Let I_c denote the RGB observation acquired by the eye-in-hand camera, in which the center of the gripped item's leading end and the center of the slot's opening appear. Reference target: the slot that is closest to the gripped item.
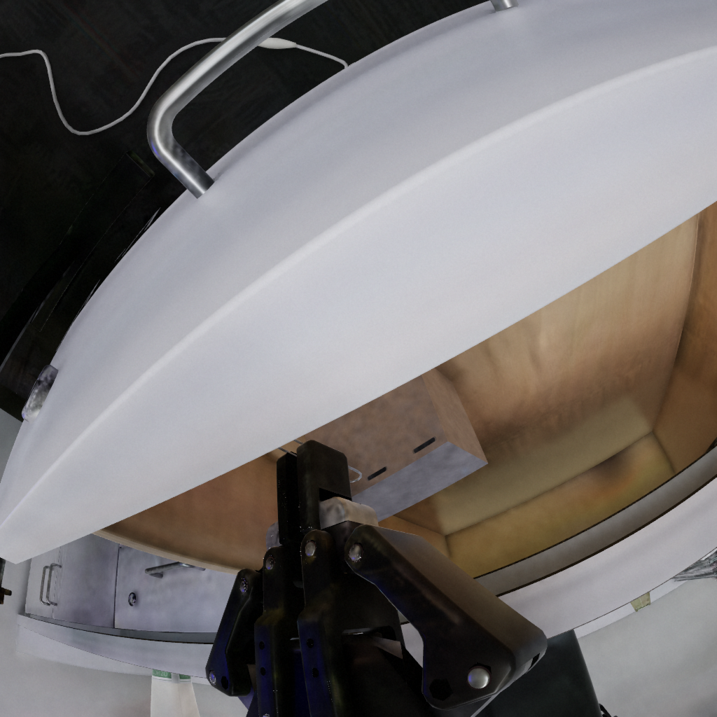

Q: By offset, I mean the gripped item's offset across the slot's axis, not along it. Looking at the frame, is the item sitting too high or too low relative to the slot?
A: Too low
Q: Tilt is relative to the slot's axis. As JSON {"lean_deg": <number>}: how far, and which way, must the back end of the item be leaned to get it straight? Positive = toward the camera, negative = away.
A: {"lean_deg": 4}
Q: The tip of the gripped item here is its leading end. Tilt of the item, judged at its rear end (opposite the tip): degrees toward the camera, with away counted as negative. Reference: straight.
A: -4°
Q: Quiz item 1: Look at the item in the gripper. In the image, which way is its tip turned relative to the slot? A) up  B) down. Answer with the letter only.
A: B
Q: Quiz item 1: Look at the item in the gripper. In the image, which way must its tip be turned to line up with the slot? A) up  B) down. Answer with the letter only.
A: A
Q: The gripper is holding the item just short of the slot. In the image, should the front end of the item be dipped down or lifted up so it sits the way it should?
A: up
